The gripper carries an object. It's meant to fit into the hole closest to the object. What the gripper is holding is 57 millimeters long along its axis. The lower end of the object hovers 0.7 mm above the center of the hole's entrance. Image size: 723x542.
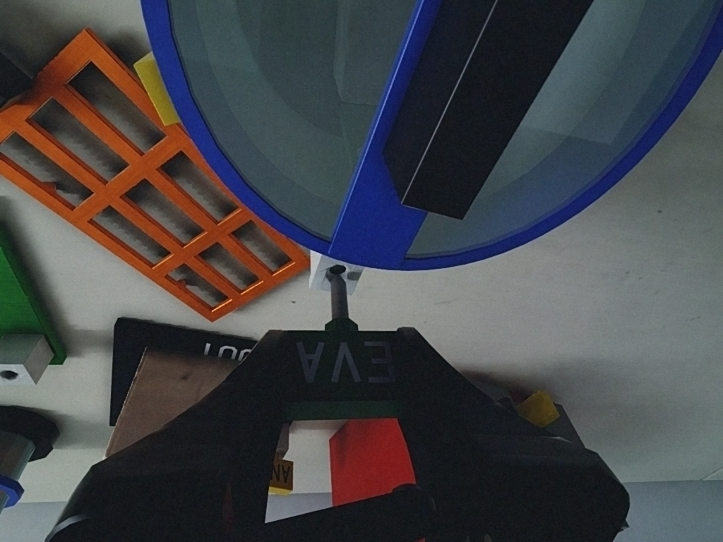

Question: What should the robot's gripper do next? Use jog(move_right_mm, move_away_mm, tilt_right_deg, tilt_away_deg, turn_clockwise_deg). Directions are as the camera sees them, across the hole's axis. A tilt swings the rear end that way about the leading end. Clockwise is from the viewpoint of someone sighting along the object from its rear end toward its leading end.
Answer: jog(0.3, -0.4, 2, 0, 0)

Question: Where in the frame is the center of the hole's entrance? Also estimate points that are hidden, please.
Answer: (338, 274)

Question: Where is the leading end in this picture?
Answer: (337, 276)

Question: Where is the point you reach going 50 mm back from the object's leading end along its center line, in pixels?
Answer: (344, 388)

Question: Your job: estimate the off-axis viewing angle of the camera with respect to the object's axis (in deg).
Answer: 40.7°

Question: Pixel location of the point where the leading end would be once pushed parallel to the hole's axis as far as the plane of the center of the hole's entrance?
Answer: (337, 275)
